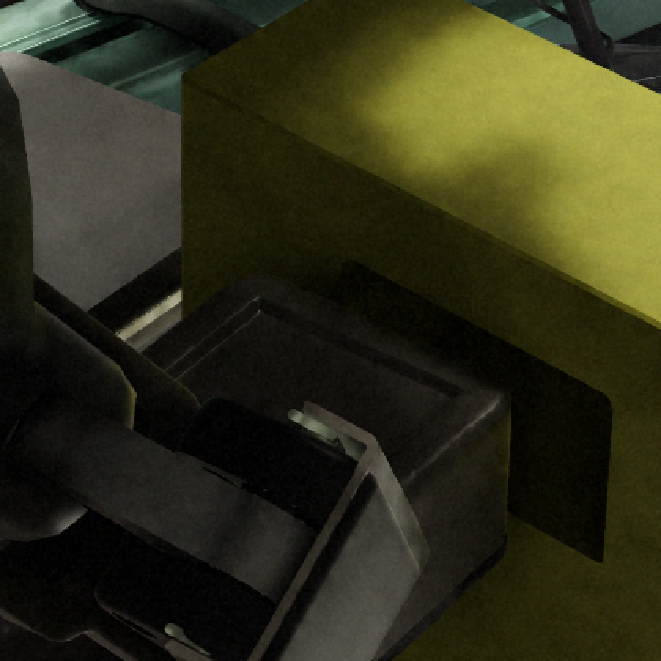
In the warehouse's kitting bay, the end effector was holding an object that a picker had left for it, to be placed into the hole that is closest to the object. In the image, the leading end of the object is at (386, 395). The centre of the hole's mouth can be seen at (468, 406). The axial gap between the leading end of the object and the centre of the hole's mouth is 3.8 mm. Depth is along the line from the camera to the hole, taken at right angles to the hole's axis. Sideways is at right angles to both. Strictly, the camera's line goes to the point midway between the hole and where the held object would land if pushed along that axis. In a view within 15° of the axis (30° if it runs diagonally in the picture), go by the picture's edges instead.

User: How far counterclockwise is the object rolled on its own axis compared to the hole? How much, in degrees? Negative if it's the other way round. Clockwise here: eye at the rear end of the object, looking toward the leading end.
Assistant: 0
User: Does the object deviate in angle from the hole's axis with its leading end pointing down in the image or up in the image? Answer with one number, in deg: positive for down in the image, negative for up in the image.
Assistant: -5
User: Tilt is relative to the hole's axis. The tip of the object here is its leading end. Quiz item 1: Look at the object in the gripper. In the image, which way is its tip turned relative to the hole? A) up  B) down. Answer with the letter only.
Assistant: A
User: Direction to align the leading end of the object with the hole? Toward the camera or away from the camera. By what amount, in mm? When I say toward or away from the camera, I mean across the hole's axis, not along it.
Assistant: 9.6 mm toward
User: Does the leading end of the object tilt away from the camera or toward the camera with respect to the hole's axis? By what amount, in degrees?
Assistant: 2° away
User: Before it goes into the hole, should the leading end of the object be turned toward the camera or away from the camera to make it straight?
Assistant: toward
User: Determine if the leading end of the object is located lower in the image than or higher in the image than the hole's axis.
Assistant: higher
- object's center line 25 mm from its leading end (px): (283, 484)
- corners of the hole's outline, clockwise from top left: (336, 250), (614, 398), (602, 565), (332, 414)
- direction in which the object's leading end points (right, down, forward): [0.59, -0.48, 0.65]
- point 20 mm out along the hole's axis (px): (377, 470)
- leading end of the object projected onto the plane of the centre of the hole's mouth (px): (403, 383)
